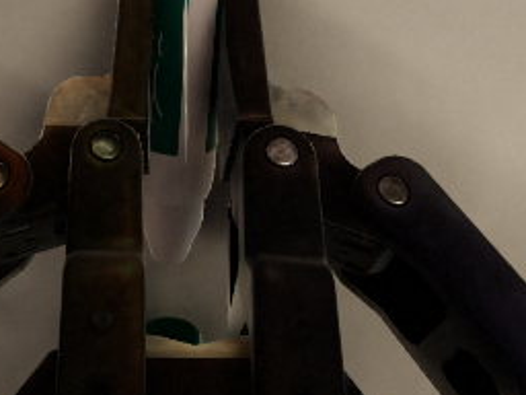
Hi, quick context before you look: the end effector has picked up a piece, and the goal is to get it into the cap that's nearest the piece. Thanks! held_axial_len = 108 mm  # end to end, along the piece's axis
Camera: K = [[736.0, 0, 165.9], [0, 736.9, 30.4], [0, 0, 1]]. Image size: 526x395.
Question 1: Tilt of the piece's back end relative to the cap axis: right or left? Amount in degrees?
Right, 3°

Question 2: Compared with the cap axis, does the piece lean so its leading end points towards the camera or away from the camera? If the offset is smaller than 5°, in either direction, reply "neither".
neither
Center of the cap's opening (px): [168, 336]
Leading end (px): [168, 255]
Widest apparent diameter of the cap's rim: 61 px
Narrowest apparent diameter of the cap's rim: 38 px
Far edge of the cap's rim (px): [168, 318]
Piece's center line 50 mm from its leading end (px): [182, 47]
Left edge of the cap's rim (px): [137, 336]
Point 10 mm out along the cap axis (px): [168, 299]
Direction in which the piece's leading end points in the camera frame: [-0.06, 0.97, 0.24]

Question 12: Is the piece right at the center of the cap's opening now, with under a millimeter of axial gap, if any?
No
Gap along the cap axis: 2.25 cm
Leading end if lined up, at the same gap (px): [168, 251]
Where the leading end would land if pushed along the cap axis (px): [168, 340]
